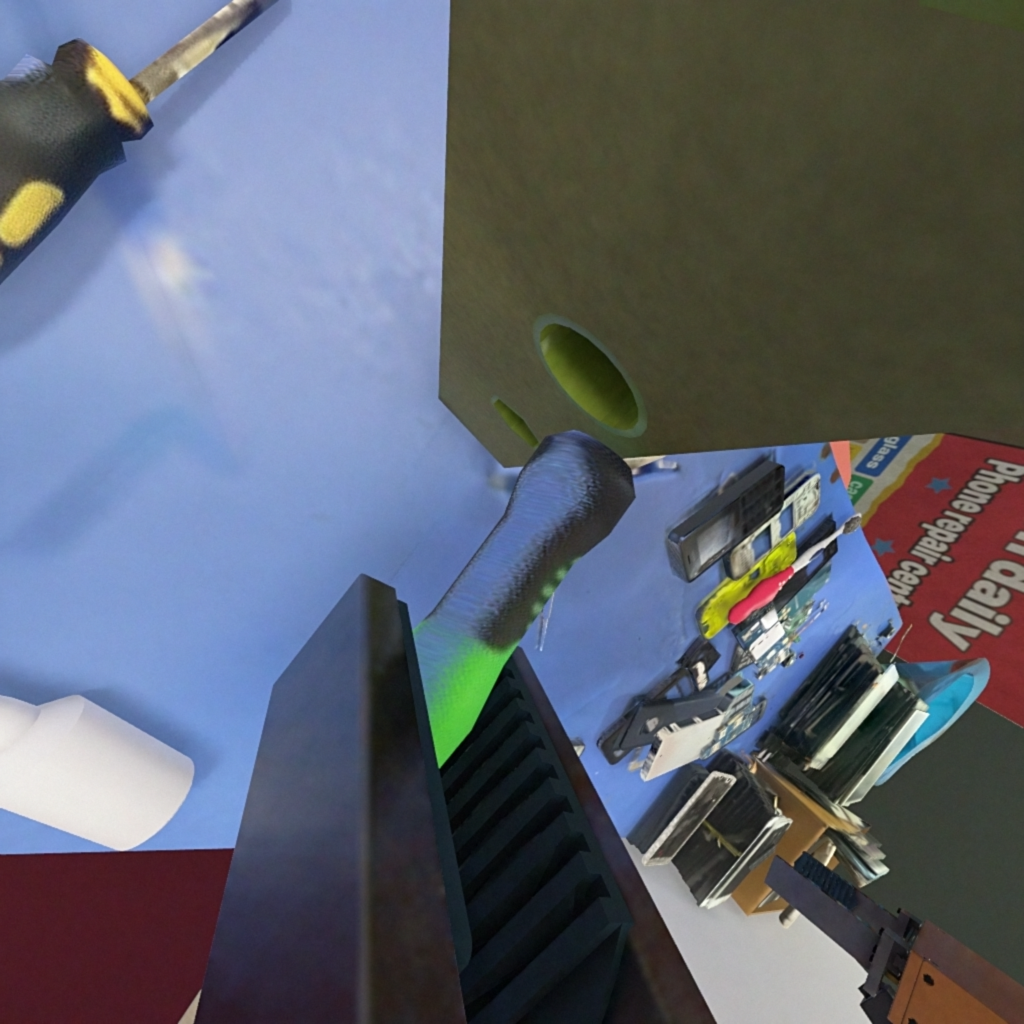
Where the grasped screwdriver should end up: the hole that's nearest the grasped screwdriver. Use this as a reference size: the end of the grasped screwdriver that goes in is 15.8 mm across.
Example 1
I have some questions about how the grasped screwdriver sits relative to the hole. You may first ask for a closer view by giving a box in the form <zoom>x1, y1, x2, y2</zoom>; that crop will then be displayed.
<zoom>240, 280, 810, 850</zoom>
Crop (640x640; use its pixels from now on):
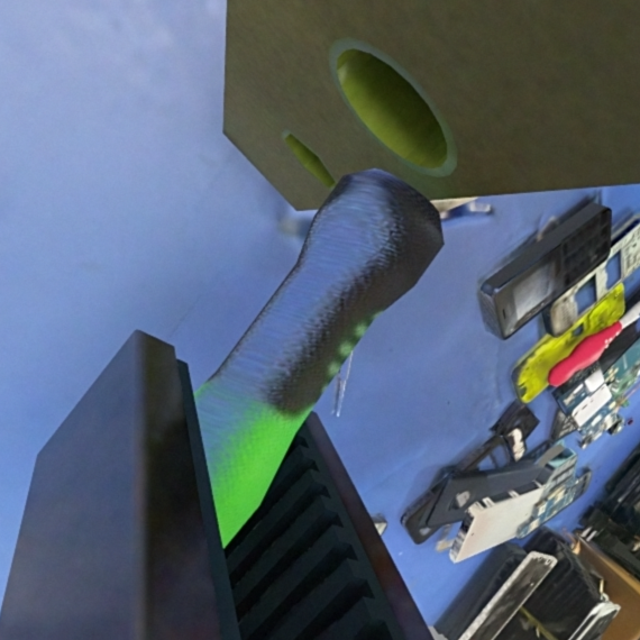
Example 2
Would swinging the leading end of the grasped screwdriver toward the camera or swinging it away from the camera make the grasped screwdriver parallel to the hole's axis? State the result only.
away
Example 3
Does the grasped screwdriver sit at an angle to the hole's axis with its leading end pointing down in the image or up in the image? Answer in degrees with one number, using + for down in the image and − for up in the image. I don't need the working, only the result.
-10
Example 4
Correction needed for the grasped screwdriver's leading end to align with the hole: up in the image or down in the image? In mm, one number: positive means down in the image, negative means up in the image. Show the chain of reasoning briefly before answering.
Leading end at (404, 193), hole at (389, 112)
Gap along the axis ≈ 3.8 mm
Pushed straight in, it lands at (424, 173)
Its miss has a component of 67.9 px down in the image
Scale that way ≈ 7.96 px/mm
Offset = 67.9 / 7.96 = 8.5 mm
So: -8.5
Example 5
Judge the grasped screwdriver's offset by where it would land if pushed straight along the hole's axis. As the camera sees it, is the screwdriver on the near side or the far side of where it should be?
the far side
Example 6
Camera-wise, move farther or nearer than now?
Nearer
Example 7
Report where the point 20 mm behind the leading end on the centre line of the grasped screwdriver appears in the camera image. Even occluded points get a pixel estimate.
(316, 317)
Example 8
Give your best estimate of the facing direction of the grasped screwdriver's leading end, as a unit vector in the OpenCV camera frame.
[0.58, -0.81, -0.01]
